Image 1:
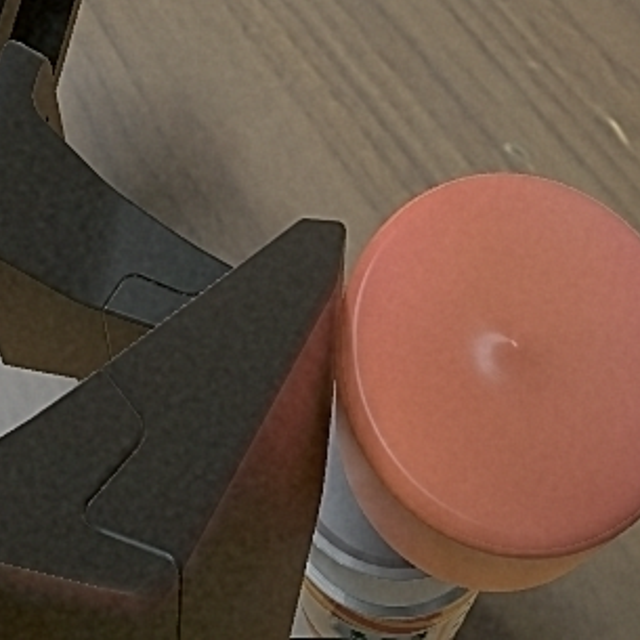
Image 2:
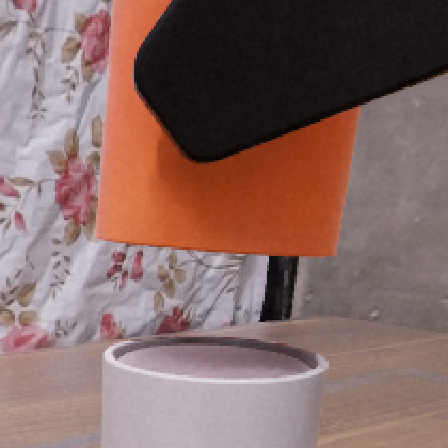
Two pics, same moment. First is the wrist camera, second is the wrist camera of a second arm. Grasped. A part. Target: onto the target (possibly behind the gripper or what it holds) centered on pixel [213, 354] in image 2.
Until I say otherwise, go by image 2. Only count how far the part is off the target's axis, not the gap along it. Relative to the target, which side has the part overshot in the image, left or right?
Left
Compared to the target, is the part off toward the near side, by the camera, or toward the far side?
Toward the far side, 7.7 mm.
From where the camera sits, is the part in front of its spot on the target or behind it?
behind
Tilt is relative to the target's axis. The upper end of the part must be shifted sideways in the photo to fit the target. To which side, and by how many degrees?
Left, 3°
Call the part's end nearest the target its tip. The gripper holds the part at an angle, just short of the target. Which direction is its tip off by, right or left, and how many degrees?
Left, 3 degrees
